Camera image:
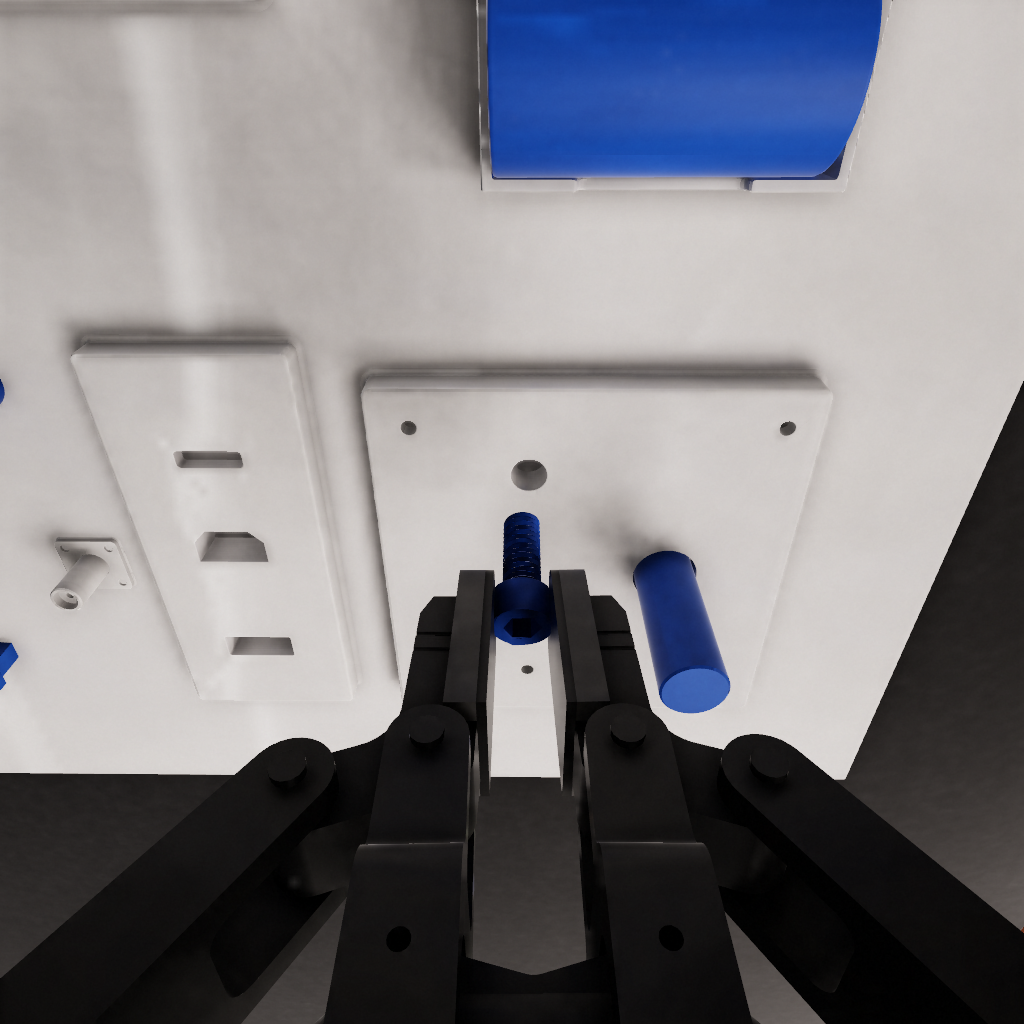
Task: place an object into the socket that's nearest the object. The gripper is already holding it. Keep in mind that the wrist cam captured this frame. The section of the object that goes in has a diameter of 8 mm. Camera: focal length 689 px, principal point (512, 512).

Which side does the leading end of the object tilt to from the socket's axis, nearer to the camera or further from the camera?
nearer
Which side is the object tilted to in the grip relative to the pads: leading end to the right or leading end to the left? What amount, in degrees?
1° right
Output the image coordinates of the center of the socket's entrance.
(528, 475)
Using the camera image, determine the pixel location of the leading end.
(521, 523)
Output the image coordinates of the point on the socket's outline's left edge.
(511, 475)
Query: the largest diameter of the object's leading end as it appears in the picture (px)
36
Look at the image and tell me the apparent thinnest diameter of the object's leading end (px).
25
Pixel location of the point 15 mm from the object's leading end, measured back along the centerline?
(521, 575)
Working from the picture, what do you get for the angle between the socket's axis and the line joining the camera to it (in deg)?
31
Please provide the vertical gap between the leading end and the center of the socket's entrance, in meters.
0.021
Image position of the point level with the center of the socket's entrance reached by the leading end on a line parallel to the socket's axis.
(521, 475)
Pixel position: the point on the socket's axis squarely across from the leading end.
(529, 523)
